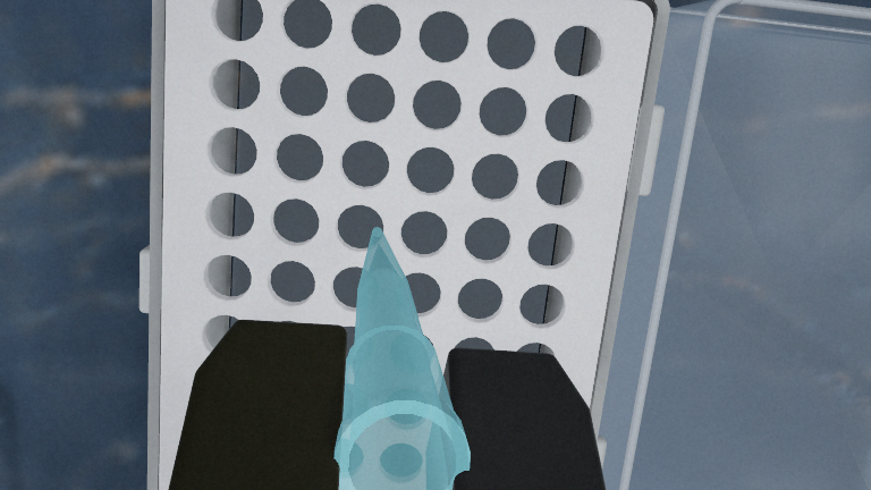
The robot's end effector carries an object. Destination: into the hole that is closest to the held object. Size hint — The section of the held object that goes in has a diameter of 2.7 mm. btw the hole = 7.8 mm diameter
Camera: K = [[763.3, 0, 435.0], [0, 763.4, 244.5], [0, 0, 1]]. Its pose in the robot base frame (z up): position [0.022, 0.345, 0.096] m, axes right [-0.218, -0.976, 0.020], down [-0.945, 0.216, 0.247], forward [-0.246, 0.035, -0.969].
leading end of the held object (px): (377, 232)
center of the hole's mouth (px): (359, 228)
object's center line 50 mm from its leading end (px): (391, 353)
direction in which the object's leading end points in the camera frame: [-0.10, -0.24, 0.97]
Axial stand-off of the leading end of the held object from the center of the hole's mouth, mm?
Unclear from nearly end-on: roughly 3 to 17 mm. A look from the side would settle it.
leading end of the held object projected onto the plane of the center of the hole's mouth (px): (379, 223)
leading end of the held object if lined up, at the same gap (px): (356, 237)
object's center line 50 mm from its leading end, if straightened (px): (347, 357)
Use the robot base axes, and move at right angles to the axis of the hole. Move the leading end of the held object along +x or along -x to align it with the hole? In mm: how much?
-x, 0.2 mm
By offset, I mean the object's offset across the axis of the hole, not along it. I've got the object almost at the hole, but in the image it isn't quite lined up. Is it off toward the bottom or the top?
top
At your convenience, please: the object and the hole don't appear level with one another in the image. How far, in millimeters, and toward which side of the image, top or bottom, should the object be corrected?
Toward the bottom, 0.9 mm
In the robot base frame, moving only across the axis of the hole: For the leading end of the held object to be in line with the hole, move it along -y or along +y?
+y
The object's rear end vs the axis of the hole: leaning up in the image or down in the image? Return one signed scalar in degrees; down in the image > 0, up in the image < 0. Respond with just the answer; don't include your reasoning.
0
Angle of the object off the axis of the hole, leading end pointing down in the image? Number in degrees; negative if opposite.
0
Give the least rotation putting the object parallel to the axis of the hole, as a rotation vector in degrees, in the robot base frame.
[-5, 1, 0]
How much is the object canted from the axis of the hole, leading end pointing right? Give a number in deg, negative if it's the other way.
-5
